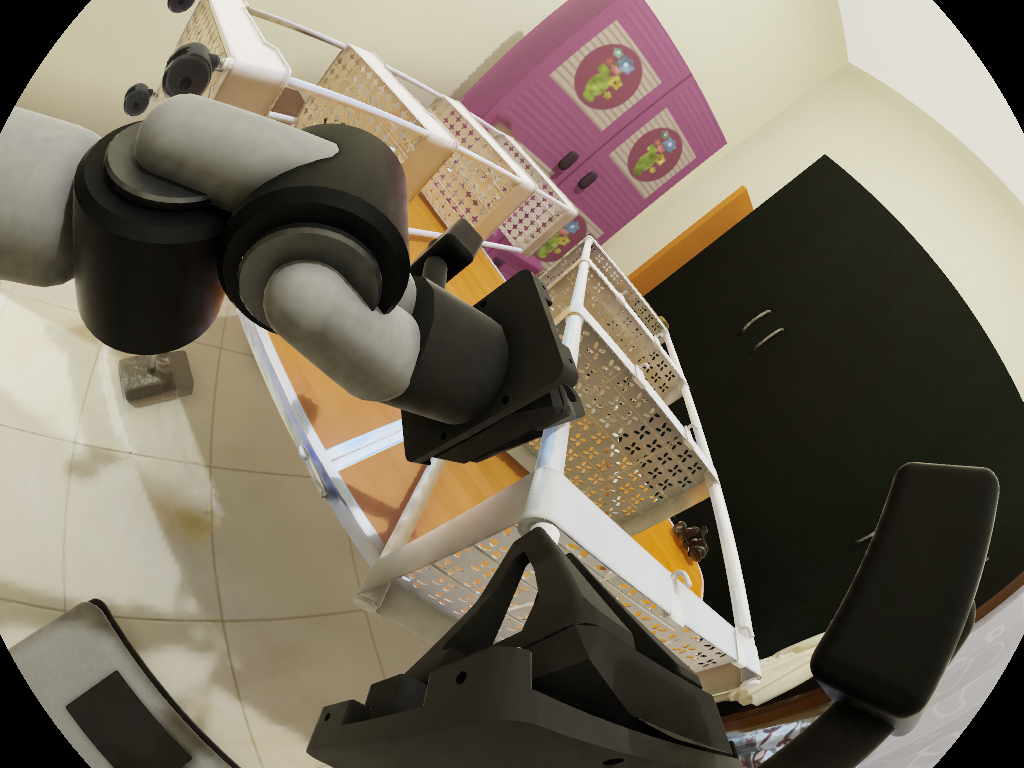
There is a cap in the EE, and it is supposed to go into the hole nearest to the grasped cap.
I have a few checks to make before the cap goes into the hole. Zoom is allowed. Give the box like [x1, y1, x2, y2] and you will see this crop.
[480, 480, 580, 580]
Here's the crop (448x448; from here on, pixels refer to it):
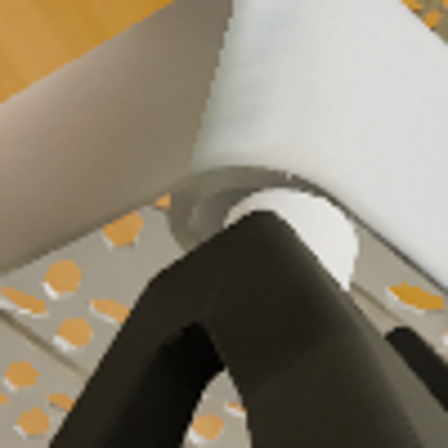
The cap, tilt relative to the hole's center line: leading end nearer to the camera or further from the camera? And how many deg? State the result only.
0 degrees
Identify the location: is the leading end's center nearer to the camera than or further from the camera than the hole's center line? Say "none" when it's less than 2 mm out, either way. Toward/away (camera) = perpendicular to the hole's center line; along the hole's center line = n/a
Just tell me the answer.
nearer
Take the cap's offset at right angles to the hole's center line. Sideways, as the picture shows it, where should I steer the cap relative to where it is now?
Further left
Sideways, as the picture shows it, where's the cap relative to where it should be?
Too far right
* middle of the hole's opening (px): (258, 231)
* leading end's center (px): (292, 229)
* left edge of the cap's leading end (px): (227, 214)
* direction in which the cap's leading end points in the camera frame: [0.26, -0.48, 0.84]
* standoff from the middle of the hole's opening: 2.2 mm
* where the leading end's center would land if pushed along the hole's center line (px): (296, 212)
